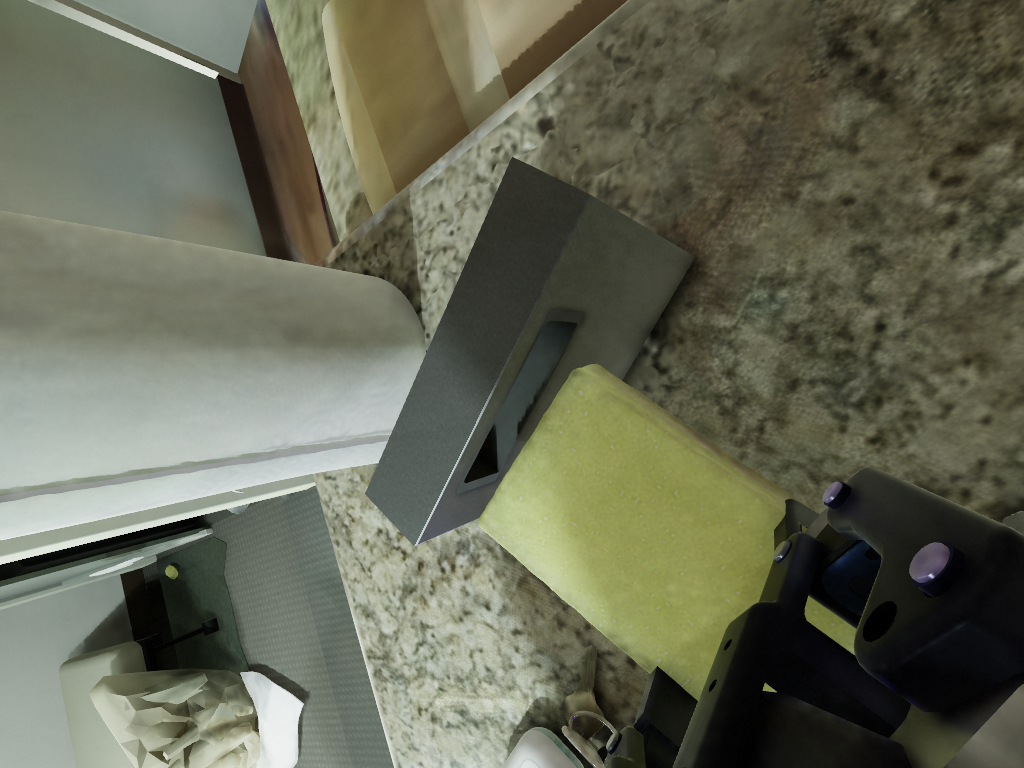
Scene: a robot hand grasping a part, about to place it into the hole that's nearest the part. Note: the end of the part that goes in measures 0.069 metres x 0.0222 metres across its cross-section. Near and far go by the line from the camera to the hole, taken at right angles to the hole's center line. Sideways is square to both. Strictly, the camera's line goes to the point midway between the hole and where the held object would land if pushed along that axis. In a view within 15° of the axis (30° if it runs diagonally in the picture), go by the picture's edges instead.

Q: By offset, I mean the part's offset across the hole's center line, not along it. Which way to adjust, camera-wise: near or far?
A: Far.

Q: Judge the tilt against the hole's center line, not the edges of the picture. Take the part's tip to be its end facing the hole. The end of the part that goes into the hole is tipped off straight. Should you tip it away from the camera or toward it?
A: away

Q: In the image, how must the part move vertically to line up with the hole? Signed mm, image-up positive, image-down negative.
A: +8.3 mm

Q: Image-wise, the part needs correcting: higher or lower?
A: Higher
